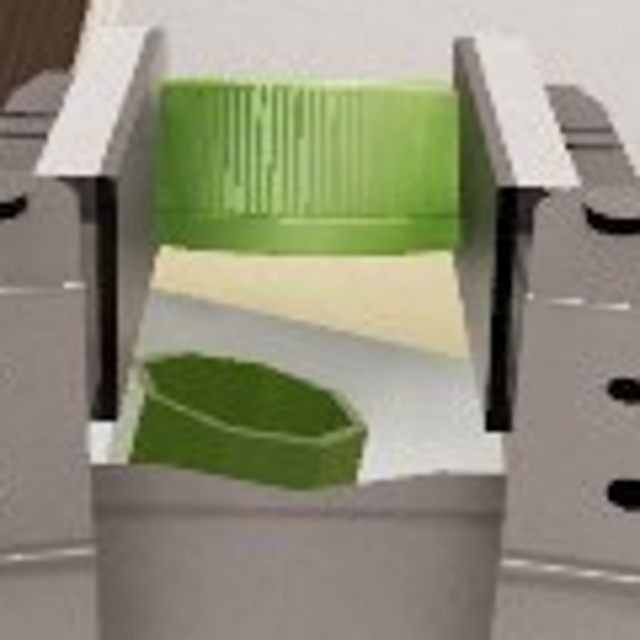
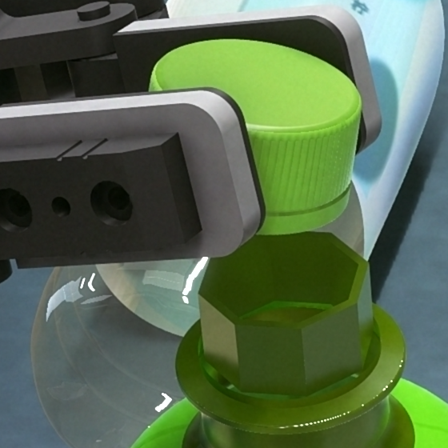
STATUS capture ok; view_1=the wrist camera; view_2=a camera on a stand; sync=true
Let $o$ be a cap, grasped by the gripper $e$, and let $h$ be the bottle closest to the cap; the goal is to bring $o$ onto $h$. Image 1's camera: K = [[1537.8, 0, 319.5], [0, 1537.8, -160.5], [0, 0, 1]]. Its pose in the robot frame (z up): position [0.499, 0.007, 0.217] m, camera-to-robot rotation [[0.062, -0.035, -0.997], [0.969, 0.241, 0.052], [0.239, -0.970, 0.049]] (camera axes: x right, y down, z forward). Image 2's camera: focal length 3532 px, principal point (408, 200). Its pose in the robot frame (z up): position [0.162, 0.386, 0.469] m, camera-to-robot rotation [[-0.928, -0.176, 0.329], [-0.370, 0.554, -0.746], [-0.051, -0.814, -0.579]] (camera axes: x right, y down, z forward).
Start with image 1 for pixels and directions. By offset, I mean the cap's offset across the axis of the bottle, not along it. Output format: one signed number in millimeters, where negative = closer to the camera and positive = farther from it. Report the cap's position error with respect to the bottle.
-4
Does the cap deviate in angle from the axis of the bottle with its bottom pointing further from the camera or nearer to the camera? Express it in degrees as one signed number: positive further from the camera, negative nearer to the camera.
-7
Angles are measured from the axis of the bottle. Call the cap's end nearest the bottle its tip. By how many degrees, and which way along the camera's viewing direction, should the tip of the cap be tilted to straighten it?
7° away from the camera
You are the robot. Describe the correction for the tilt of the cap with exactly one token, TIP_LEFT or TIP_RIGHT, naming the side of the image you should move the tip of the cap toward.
TIP_LEFT
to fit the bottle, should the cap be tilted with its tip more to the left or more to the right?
left
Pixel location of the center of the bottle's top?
(248, 393)
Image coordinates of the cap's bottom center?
(306, 243)
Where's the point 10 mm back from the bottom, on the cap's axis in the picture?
(307, 139)
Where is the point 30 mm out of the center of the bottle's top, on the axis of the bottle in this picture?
(320, 100)
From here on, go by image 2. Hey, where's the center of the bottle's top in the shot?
(283, 277)
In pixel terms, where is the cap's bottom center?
(242, 183)
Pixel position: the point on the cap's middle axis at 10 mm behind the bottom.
(252, 120)
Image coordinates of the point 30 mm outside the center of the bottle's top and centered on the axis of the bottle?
(267, 103)
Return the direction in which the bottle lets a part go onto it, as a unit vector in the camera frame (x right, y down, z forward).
[0.05, 0.81, 0.58]
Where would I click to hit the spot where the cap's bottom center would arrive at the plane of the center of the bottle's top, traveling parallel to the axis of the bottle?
(251, 278)
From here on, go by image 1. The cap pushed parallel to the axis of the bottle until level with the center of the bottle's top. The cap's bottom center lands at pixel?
(265, 411)
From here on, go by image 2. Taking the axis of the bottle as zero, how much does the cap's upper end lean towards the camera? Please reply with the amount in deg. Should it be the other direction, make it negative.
-7
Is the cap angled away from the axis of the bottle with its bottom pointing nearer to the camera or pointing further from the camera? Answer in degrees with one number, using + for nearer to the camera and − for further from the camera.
7
